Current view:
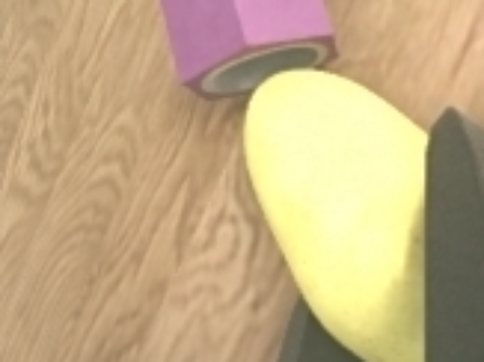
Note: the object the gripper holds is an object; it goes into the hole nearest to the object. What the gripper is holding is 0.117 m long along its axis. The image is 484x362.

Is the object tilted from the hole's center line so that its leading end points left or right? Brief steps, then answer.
Leading end at (266, 84)
50 mm back along its center line: (366, 201)
If it were straight, that would be at (310, 237)
The difference has a component of 63.2 px right
At about 3.35 px/mm, that's 63.2 / 3.35 = 18.9 mm
Its tail end leans asin(18.9 / 50) = 22° that way, so its leading end points left
=> Left
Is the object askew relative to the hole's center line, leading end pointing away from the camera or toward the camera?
Away
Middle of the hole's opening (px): (265, 69)
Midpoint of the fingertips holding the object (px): (401, 207)
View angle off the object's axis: 67°
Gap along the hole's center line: 6.0 mm
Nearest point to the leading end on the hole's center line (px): (270, 86)
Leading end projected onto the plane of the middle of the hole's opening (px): (261, 67)
